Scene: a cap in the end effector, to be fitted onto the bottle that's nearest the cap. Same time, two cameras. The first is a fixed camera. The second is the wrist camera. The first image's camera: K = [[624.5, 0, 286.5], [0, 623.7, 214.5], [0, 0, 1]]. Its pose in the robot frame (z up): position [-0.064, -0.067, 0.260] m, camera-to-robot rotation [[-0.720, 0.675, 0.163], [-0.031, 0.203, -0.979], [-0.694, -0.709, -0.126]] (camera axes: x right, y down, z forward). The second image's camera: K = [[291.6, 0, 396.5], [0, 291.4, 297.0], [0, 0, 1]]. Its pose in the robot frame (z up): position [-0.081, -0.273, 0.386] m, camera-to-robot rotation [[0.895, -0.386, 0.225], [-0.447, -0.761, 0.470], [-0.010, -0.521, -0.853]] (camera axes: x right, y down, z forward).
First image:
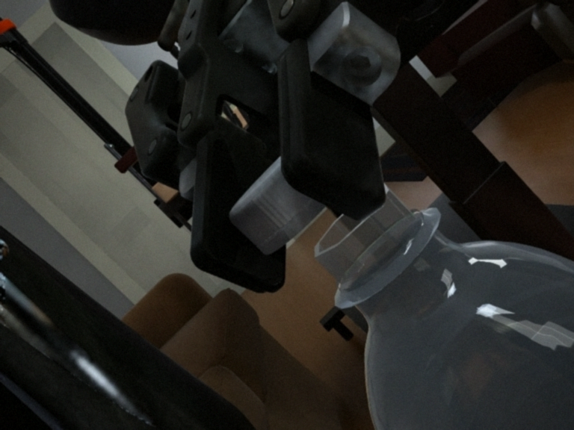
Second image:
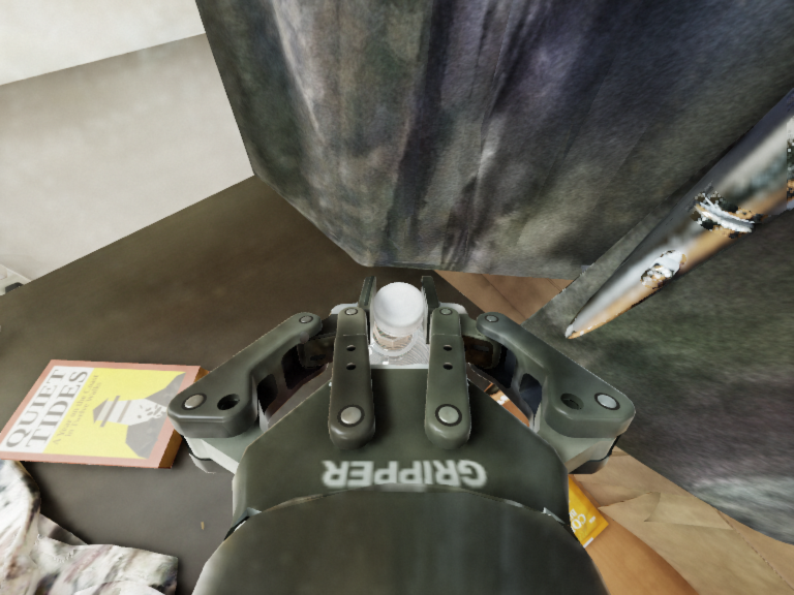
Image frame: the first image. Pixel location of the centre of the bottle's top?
[350, 219]
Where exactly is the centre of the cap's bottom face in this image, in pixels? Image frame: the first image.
[310, 208]
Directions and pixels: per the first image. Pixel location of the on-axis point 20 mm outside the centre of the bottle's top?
[287, 154]
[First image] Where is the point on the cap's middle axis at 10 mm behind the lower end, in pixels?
[278, 176]
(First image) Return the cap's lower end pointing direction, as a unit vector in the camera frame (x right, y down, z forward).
[0.71, 0.69, 0.12]
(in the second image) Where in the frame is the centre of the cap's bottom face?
[399, 314]
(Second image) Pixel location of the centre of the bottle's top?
[391, 323]
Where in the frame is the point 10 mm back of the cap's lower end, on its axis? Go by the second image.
[399, 305]
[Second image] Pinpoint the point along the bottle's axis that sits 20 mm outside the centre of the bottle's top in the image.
[390, 306]
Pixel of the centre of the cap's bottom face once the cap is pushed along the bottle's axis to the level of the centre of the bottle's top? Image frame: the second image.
[399, 320]
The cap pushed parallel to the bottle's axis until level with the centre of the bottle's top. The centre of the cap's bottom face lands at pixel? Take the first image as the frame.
[334, 233]
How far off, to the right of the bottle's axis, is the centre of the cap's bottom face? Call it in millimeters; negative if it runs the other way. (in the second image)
+4
